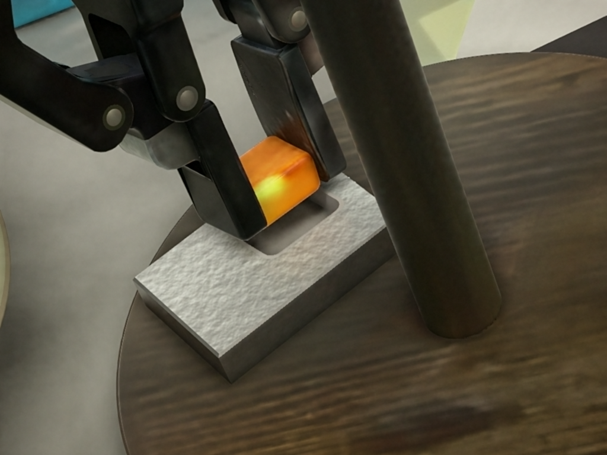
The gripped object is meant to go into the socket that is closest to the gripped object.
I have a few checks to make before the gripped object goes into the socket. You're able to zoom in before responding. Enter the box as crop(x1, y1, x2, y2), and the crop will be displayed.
crop(180, 110, 390, 320)
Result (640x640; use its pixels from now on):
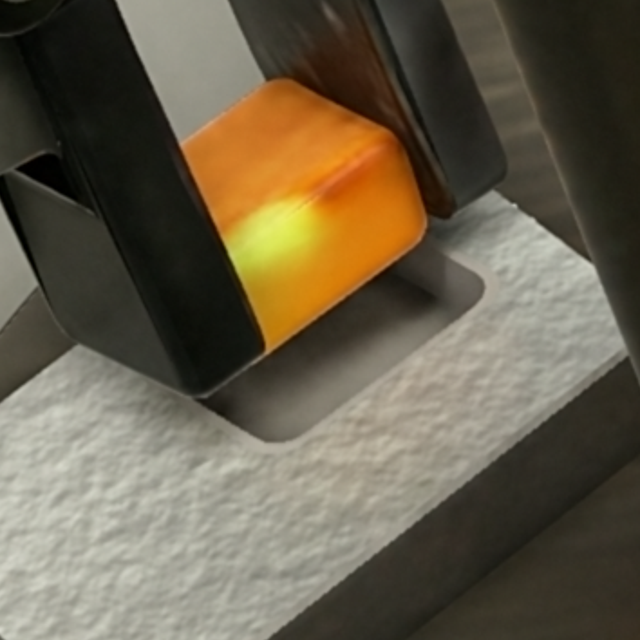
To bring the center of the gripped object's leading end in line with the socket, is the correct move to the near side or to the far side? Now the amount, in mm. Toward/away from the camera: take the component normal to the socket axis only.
Near side, 3.8 mm
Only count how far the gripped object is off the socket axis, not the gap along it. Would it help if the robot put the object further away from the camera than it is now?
No
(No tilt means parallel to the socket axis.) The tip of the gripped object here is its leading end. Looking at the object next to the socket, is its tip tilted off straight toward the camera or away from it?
Its tip is tilted off toward the camera.
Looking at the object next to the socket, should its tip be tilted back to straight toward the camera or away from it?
Its tip should be tilted back away from the camera.
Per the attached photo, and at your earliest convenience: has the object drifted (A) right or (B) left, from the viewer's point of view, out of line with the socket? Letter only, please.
B
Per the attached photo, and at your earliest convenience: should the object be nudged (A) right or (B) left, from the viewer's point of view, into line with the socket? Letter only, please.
A
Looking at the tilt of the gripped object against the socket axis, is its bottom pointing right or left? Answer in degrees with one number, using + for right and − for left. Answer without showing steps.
1
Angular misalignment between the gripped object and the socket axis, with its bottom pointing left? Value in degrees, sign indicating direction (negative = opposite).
-1
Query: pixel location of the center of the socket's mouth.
(319, 327)
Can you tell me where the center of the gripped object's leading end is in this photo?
(282, 278)
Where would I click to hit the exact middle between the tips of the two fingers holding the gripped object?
(278, 257)
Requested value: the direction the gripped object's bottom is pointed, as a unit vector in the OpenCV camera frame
[0.30, 0.69, 0.66]
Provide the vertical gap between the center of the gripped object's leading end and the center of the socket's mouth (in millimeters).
2.9 mm
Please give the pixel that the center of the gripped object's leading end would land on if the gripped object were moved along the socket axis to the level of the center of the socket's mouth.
(292, 302)
